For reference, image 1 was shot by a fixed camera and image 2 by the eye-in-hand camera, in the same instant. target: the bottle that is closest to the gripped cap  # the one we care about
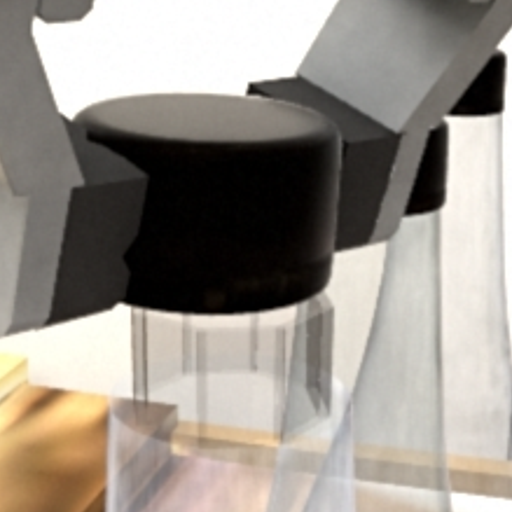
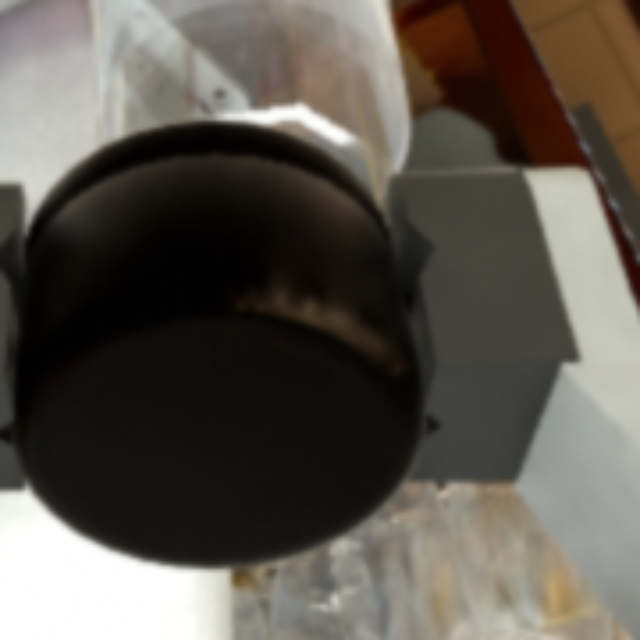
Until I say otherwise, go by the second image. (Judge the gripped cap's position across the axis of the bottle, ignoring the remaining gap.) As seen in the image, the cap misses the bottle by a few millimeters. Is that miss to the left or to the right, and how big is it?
To the left, 5.0 mm
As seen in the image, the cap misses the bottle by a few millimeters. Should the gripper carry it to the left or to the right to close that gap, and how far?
To the right, 5.0 mm
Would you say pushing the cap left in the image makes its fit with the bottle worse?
Yes
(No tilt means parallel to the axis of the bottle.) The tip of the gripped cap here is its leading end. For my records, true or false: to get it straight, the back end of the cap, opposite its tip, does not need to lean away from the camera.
True
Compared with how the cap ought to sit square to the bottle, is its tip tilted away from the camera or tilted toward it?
Toward it
